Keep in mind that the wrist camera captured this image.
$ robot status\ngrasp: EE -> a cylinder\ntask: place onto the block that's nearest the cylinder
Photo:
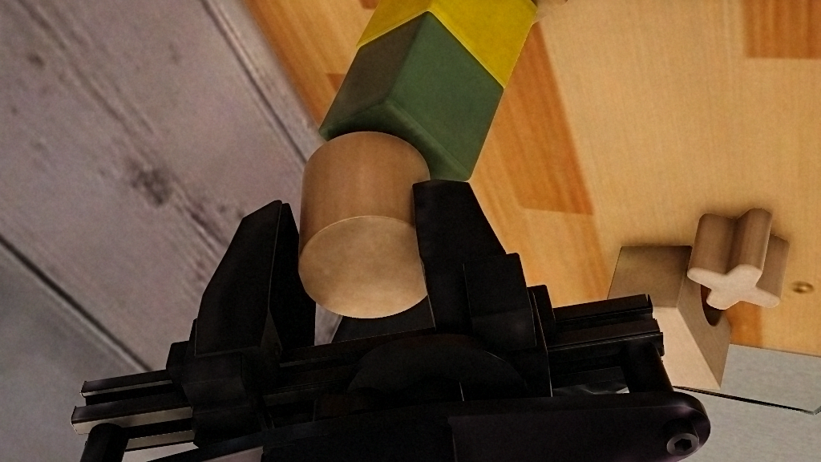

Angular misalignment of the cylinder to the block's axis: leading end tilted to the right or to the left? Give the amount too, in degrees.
Left, 17 deg

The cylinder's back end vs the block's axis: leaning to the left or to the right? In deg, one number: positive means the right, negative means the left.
17

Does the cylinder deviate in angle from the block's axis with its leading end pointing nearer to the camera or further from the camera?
Further

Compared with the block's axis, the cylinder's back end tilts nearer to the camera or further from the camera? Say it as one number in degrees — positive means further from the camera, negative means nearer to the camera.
-24
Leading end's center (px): (366, 182)
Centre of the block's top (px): (391, 157)
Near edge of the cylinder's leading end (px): (381, 131)
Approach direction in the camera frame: [0.34, -0.80, 0.49]
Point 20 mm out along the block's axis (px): (358, 228)
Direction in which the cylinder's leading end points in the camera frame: [-0.06, -0.66, 0.75]
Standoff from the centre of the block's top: 8 mm
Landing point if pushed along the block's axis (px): (379, 155)
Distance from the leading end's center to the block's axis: 3 mm
